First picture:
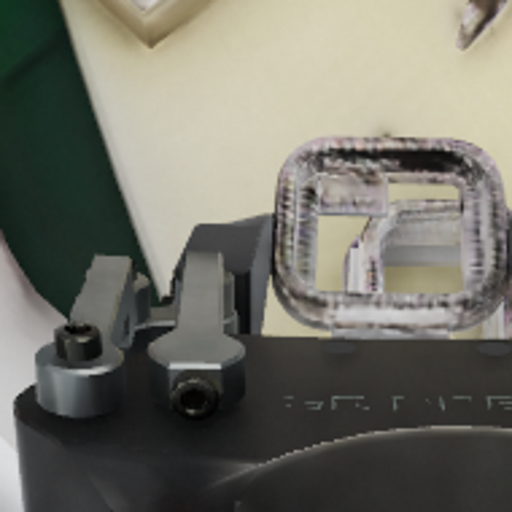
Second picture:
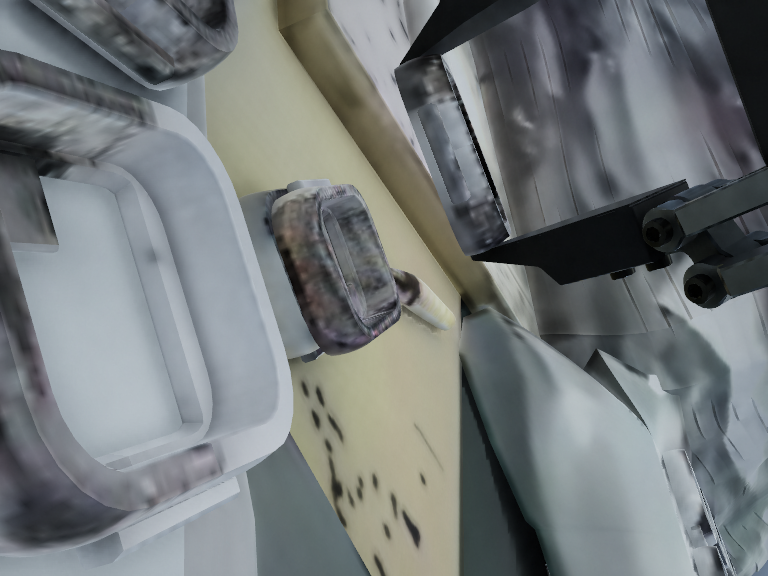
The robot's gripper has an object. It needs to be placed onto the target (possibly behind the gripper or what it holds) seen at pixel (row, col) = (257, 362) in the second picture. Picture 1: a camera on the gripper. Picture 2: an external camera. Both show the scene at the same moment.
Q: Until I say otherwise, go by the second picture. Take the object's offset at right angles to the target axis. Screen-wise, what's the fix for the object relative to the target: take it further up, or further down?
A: Take it further down on the screen.

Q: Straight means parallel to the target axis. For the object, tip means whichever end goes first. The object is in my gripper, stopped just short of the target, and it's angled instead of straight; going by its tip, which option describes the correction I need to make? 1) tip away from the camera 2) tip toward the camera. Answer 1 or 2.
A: 1

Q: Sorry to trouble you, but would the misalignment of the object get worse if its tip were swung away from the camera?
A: No
